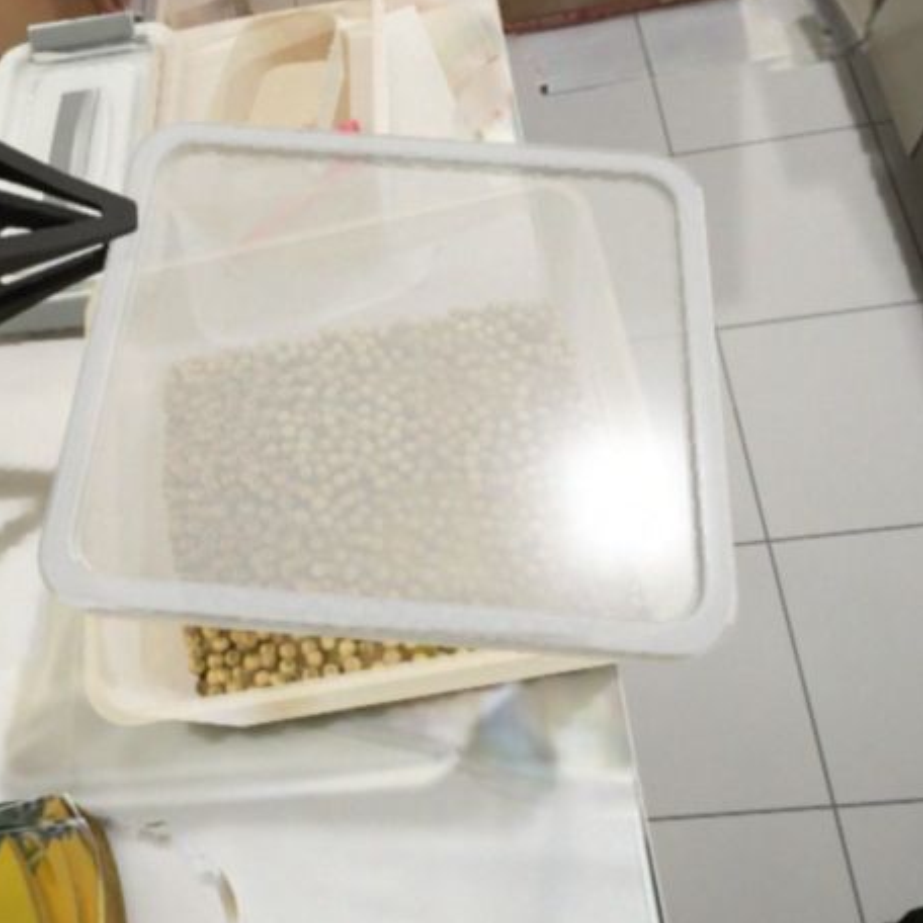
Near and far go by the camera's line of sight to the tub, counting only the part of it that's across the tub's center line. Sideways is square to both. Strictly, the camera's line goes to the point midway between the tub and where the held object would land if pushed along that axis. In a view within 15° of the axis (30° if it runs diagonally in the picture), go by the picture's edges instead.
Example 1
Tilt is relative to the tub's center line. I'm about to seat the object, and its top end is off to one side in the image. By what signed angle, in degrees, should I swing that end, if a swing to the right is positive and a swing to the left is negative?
-9.9°
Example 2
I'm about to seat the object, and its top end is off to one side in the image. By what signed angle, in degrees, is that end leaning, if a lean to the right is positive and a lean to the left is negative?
9.9°
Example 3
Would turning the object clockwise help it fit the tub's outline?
No.
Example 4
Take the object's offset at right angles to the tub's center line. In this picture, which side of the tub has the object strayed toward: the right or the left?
It has strayed toward the right.
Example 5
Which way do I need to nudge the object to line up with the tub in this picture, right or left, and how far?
Left, 30 mm
